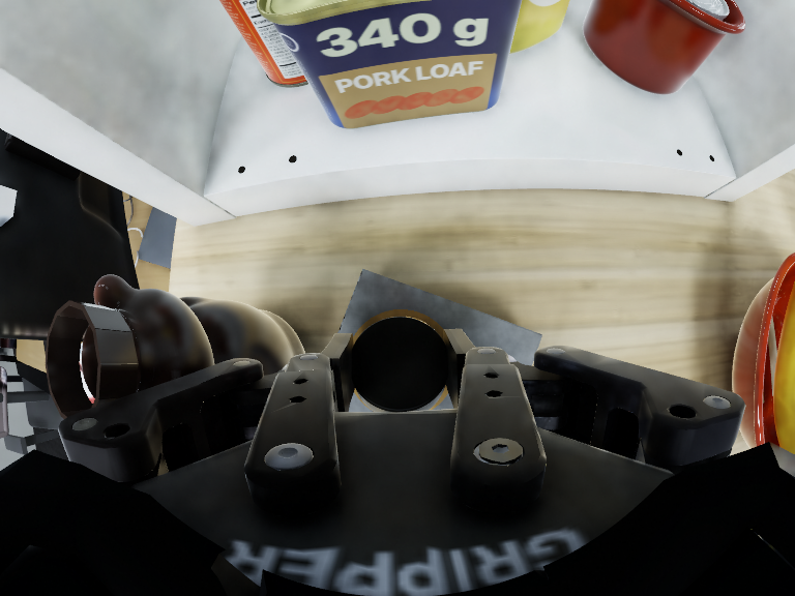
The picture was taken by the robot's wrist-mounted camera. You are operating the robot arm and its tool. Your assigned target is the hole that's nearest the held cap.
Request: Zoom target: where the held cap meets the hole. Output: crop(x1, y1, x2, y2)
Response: crop(320, 300, 510, 490)
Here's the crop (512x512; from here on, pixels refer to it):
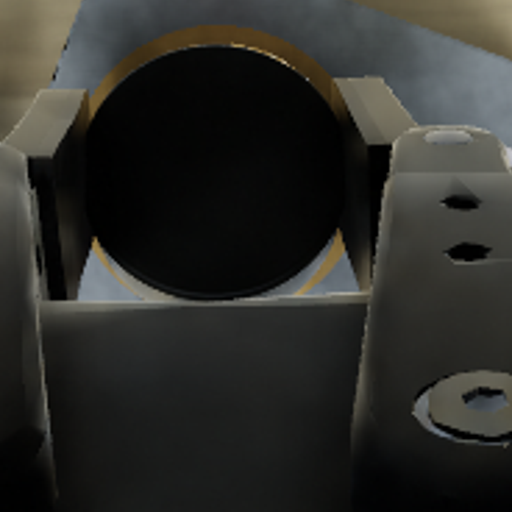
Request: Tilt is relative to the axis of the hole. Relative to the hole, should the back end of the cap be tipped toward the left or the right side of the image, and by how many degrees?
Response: Toward the left side, 4 degrees
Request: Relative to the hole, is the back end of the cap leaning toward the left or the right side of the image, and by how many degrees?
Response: Toward the right side, 4 degrees
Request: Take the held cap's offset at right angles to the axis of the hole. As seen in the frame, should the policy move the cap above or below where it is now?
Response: Above
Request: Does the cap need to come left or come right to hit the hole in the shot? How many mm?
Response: Left, 0.9 mm
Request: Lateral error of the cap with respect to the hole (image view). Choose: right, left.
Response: Right
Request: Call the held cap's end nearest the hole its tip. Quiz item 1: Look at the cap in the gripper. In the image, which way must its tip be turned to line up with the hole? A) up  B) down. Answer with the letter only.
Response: A
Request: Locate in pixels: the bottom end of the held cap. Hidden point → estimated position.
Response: (215, 197)
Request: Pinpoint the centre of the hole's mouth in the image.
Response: (216, 174)
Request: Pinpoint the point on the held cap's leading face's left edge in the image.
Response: (91, 193)
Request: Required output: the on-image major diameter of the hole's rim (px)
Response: 261
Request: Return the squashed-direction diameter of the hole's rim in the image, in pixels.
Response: 257
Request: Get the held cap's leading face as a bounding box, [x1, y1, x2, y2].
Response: [91, 83, 340, 321]
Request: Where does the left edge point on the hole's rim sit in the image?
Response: (87, 172)
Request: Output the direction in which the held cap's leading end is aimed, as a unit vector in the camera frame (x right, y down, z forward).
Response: [0.03, 0.48, 0.88]
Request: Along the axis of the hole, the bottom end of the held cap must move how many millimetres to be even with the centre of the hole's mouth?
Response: Hard to tell when looking along the axis: about 7 to 24 mm. A look from the side would settle it.
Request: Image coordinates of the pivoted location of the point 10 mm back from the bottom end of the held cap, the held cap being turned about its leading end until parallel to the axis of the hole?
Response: (209, 204)
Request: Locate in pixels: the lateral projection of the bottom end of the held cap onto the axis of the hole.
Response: (210, 179)
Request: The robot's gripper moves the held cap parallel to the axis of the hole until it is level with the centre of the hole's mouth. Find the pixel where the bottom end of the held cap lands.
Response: (221, 191)
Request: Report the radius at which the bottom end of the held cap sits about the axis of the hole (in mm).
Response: 3.0
